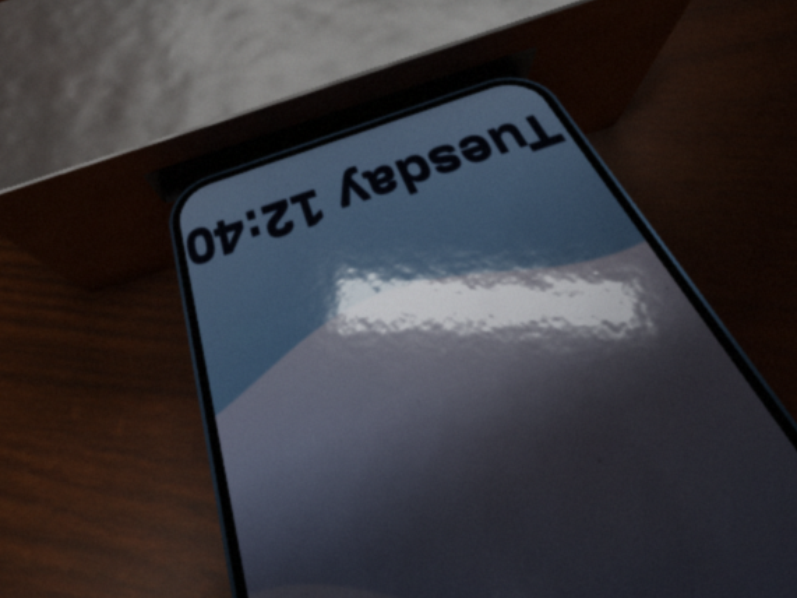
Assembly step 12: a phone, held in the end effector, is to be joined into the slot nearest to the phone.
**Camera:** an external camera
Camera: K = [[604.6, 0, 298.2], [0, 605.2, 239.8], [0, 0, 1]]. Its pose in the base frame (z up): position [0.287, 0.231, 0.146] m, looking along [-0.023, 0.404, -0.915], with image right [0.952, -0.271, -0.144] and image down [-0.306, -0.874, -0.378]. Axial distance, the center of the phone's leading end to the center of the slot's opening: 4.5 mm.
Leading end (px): (349, 140)
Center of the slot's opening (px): (341, 129)
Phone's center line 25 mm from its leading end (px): (391, 240)
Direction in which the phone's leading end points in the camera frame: [-0.25, -0.79, 0.56]
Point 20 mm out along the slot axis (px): (372, 212)
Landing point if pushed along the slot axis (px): (342, 122)
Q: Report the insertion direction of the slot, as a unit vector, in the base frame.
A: [0.00, 1.00, 0.00]
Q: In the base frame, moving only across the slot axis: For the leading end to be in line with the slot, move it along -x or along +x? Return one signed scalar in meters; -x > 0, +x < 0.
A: 0.0004
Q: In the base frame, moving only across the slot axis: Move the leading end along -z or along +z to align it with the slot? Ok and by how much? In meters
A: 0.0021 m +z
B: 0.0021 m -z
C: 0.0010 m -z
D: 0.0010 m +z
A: B
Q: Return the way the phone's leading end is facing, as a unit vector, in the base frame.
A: [-0.01, 0.99, -0.17]
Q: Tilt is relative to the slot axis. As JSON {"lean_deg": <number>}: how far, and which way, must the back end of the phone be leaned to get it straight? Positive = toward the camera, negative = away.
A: {"lean_deg": -10}
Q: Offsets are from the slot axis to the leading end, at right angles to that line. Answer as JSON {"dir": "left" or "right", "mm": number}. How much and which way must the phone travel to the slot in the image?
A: {"dir": "left", "mm": 0.7}
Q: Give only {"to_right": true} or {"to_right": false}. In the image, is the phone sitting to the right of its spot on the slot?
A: {"to_right": true}
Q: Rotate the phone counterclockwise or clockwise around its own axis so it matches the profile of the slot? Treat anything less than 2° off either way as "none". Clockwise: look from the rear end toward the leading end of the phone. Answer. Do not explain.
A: none
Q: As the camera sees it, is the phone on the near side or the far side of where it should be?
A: the near side
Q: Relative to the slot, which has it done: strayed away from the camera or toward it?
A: toward
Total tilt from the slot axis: 10°
